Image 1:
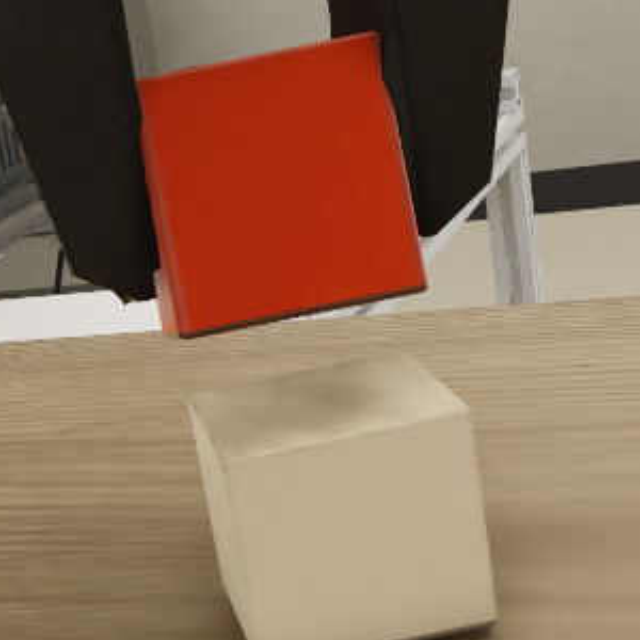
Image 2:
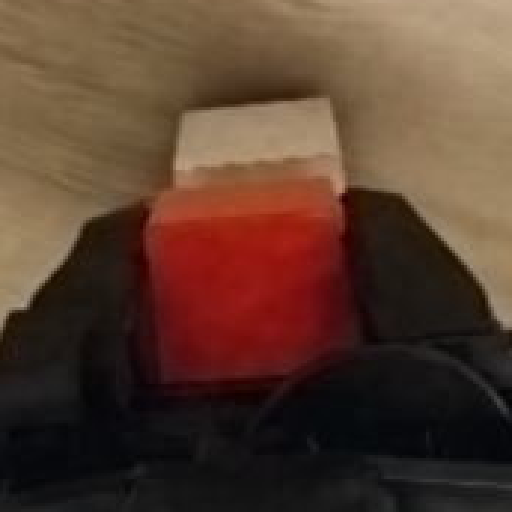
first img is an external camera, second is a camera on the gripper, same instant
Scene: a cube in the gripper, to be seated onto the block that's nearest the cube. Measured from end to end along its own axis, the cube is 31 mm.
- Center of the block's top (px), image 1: (318, 399)
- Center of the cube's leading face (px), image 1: (287, 317)
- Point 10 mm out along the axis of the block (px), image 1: (307, 324)
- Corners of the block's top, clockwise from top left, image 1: (185, 393), (405, 347), (473, 406), (219, 459)
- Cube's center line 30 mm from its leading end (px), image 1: (241, 80)
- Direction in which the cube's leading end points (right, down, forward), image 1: [0.20, 0.98, 0.04]
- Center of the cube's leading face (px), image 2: (255, 268)
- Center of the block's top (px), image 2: (266, 237)
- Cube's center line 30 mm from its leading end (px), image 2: (254, 319)
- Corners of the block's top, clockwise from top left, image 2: (171, 169), (341, 152), (363, 306), (193, 319)
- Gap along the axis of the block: 11 mm
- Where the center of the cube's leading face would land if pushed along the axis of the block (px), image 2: (254, 237)
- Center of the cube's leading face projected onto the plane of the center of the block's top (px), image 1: (301, 402)

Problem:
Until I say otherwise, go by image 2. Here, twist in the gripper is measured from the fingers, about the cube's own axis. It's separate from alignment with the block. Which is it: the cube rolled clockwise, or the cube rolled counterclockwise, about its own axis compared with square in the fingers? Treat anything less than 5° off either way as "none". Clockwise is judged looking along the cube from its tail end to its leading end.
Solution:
none

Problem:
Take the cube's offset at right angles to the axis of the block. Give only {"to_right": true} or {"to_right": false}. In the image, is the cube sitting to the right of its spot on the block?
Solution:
{"to_right": false}

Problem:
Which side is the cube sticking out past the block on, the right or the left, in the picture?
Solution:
left

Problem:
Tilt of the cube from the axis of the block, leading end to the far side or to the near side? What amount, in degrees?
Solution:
Far side, 14°
